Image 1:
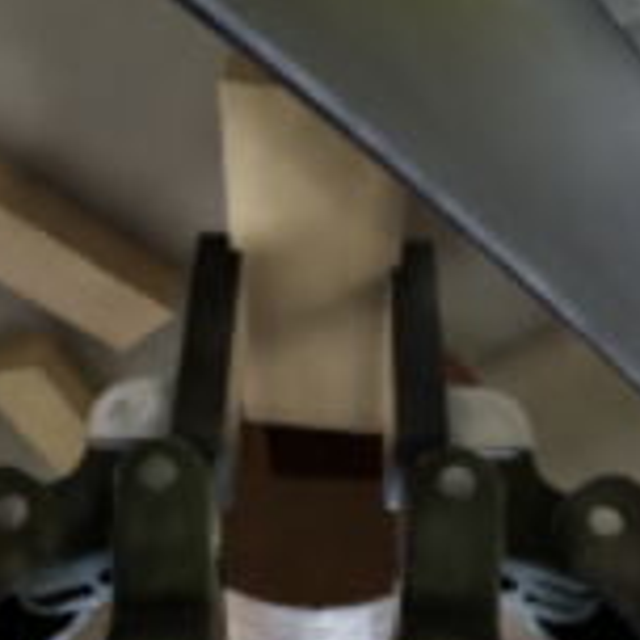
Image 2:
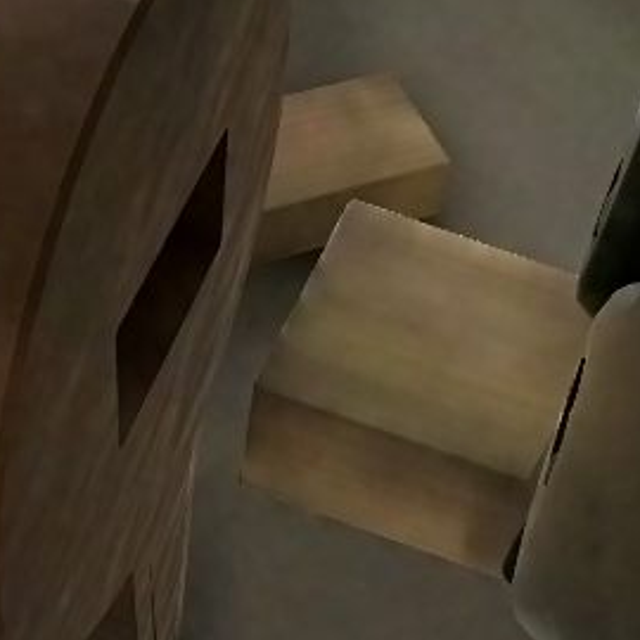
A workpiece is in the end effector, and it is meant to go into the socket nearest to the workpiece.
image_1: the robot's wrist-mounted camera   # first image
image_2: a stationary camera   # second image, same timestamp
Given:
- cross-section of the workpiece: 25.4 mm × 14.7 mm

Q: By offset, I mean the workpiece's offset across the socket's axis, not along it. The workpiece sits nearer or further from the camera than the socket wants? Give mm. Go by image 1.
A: Further, 3.2 mm.
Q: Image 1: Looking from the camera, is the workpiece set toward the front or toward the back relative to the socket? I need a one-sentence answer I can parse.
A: It is set toward the back.
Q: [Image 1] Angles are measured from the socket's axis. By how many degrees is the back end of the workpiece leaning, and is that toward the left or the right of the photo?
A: 4°, toward the right.
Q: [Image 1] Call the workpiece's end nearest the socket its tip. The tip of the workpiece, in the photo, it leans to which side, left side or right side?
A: left
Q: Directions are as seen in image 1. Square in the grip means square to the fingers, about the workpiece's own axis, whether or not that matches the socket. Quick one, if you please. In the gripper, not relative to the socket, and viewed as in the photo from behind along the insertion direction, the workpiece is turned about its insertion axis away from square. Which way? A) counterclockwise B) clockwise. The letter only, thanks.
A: B
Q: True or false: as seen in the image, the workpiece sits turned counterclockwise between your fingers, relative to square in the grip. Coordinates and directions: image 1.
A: False
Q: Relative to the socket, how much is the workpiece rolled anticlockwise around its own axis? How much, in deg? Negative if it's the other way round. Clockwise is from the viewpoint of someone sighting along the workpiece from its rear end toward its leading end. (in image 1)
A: -2
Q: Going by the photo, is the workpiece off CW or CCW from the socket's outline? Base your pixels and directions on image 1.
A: It's off 2° CW.
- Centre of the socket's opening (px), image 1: [321, 442]
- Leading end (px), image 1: [317, 396]
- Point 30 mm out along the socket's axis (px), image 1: [311, 350]
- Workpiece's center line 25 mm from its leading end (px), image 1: [318, 310]
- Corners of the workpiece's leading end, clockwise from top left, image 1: [256, 359], [386, 372], [380, 435], [244, 422]
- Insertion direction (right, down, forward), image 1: [-0.02, 0.56, 0.83]
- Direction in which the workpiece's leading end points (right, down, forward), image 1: [-0.09, 0.58, 0.81]
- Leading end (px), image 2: [295, 335]
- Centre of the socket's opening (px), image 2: [175, 283]
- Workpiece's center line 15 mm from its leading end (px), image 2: [449, 389]
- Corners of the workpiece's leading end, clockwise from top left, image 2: [351, 194], [329, 298], [236, 487], [251, 384]
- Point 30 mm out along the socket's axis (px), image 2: [496, 371]
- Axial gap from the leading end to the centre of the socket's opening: 11.4 mm
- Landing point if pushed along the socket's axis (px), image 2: [176, 302]
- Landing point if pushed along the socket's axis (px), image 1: [320, 429]
